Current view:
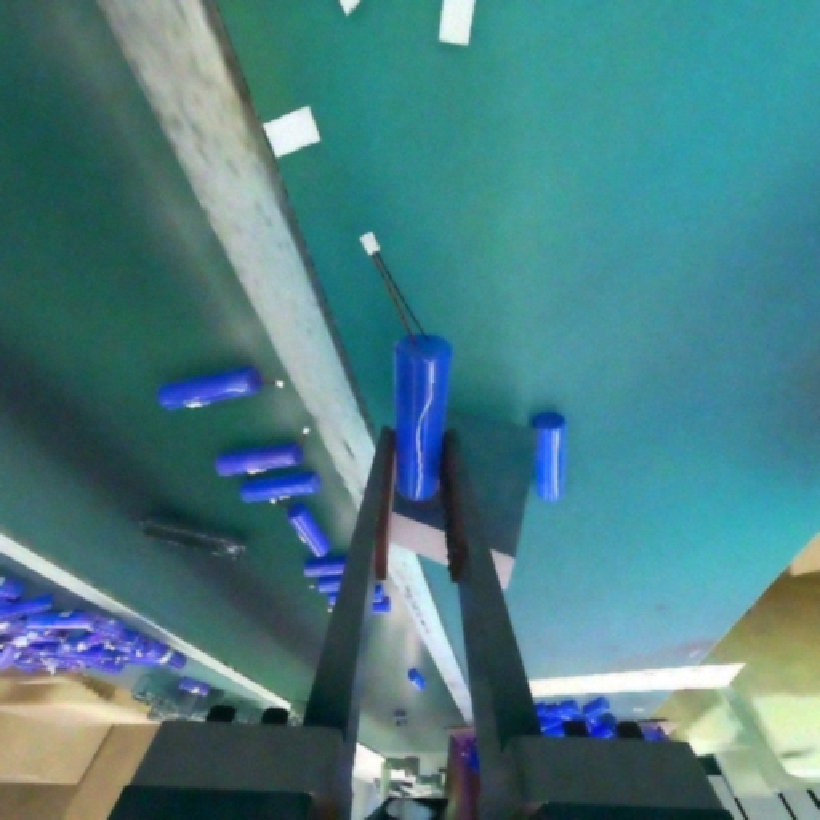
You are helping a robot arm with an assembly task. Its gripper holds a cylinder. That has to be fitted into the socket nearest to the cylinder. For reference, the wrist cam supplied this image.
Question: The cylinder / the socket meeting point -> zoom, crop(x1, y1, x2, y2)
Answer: crop(300, 350, 500, 550)
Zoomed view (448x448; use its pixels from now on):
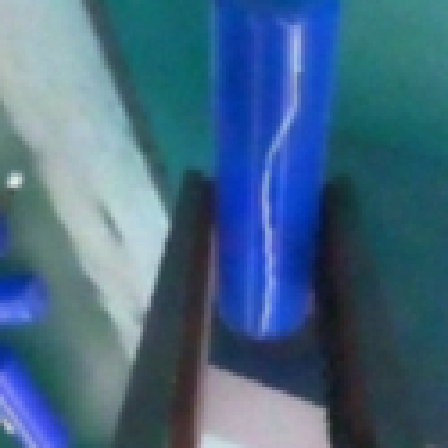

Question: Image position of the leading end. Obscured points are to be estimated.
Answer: (262, 303)

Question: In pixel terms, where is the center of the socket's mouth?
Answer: (275, 315)

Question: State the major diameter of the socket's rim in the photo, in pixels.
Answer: 100 px

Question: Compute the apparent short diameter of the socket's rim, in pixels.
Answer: 80 px

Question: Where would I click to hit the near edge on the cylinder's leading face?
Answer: (264, 342)

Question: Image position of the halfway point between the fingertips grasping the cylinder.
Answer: (265, 220)

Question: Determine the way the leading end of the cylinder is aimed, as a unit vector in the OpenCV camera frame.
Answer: [-0.01, 0.80, 0.60]

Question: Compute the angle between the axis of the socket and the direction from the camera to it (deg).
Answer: 40°

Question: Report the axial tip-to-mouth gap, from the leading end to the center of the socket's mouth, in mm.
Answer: 3.4 mm

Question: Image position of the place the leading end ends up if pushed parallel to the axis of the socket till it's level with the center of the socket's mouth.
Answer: (263, 315)

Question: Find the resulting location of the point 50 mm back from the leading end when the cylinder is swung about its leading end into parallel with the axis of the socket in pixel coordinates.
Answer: (252, 86)

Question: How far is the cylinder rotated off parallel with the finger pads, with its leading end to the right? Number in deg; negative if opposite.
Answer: 1

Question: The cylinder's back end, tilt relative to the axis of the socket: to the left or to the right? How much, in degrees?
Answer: Right, 3°

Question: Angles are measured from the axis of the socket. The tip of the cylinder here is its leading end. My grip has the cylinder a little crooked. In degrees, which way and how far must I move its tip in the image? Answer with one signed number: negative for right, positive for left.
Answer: -3°

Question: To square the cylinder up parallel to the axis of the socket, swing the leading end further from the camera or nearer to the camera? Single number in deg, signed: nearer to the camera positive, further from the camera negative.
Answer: 1
